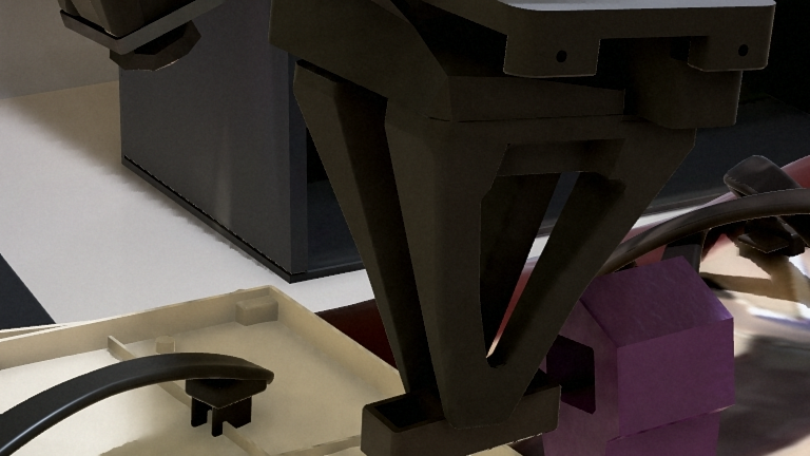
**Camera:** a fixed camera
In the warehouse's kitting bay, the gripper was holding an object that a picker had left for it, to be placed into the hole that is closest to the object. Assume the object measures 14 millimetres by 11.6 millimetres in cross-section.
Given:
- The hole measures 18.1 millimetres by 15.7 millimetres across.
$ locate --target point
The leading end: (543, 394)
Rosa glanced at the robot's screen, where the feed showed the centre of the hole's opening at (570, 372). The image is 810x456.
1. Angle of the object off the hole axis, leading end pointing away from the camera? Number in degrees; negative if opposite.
-1

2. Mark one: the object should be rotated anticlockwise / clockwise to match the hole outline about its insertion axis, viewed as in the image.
anticlockwise

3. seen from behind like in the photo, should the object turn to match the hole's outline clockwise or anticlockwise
anticlockwise

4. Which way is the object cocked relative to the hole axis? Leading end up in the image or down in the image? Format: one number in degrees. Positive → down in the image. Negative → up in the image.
-1

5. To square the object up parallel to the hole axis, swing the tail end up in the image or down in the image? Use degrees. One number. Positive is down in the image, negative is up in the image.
-1

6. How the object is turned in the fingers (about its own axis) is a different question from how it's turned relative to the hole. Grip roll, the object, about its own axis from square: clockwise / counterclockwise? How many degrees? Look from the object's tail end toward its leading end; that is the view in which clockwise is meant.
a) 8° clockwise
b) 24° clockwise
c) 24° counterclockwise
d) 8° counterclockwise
a

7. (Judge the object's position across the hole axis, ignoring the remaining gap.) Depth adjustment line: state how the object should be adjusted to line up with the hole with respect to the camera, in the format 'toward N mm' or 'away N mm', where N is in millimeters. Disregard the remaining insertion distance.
away 1.2 mm
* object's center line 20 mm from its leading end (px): (468, 416)
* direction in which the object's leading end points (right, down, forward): [0.84, -0.21, 0.50]
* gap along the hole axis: 9.1 mm
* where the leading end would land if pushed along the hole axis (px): (577, 385)
